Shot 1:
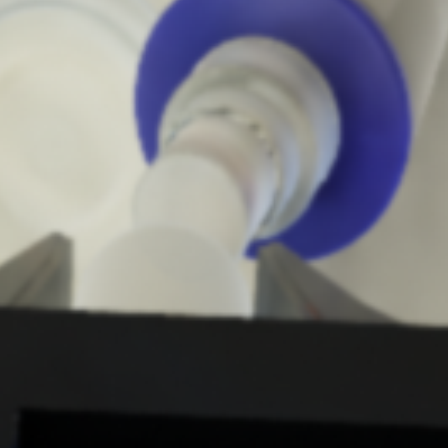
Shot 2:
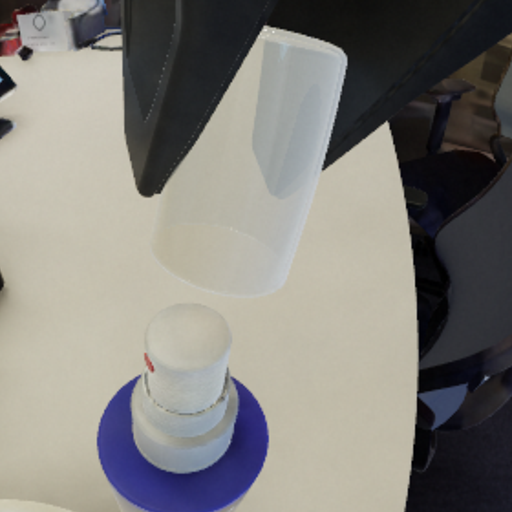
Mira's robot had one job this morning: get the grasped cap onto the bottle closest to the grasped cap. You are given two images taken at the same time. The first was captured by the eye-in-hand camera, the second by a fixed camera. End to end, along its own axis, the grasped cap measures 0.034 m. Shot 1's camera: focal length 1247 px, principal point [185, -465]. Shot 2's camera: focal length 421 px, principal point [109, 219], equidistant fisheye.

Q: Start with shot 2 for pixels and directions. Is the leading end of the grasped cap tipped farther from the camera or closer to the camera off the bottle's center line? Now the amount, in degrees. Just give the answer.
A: 14.0 deg closer
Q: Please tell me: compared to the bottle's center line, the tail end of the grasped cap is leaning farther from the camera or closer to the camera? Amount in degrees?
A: 14.0 deg farther
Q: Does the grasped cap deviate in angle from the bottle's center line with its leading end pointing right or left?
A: Left
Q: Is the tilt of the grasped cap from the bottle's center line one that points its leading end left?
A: Yes
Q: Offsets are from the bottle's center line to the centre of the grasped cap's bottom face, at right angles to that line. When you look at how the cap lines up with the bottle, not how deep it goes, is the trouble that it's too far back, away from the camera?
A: No
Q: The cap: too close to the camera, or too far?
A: Too close
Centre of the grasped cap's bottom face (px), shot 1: [162, 322]
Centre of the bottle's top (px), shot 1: [187, 219]
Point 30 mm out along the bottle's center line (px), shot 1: [118, 315]
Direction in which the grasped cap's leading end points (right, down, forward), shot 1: [0.00, 0.26, 0.97]
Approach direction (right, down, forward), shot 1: [0.28, 0.14, 0.95]
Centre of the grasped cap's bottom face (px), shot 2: [219, 255]
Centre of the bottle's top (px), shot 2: [188, 334]
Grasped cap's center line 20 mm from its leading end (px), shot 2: [250, 130]
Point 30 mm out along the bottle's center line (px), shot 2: [191, 210]
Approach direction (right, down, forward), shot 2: [0.11, 0.79, 0.60]
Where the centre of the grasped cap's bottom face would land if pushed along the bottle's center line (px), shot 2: [210, 341]
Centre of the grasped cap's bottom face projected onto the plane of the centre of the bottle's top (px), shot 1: [210, 248]
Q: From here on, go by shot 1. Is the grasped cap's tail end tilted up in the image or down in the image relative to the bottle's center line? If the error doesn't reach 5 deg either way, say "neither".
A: Up
